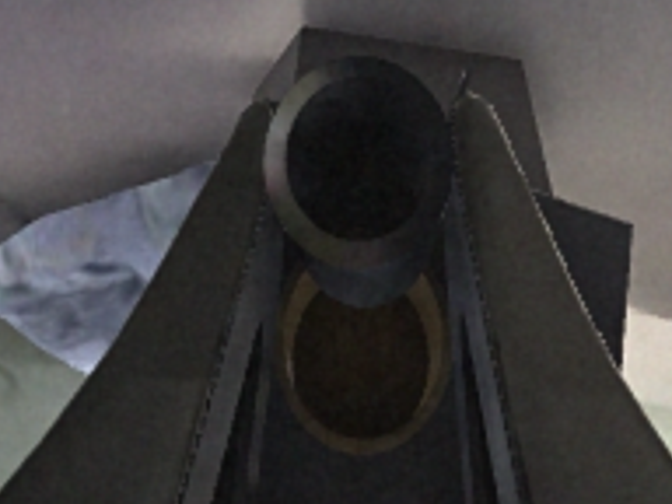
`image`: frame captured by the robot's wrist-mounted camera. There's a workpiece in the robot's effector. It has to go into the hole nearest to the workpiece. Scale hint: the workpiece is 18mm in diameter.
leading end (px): [365, 220]
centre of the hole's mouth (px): [363, 332]
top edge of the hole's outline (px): [363, 239]
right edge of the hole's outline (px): [442, 333]
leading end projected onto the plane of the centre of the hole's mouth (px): [365, 223]
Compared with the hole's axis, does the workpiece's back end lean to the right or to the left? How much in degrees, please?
2° left
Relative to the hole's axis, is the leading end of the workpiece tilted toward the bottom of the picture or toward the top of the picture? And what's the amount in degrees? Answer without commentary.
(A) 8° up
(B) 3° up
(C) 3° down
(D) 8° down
B
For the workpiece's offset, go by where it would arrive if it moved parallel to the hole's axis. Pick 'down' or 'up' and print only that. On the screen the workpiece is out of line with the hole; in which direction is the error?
up
